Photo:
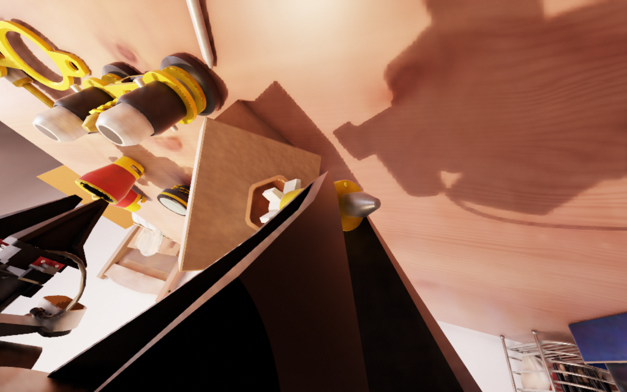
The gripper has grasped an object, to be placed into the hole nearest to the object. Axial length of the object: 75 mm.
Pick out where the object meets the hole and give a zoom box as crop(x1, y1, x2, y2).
crop(170, 30, 450, 310)
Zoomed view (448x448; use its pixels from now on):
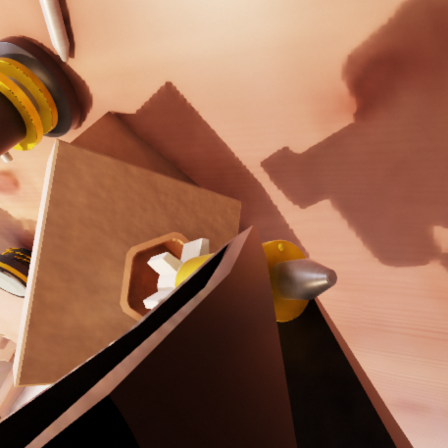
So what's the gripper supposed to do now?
Swing the object's tail end 2 deg down in the image and 5 deg away from the camera, pivoting on its leading end. Then slide it straight in.
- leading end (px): [182, 286]
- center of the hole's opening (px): [171, 283]
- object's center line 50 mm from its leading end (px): [256, 281]
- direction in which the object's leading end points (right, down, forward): [-0.52, 0.08, 0.85]
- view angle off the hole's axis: 26 deg
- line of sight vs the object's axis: 23 deg
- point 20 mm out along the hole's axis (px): [194, 284]
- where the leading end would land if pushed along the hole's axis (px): [170, 285]
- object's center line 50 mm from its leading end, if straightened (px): [267, 290]
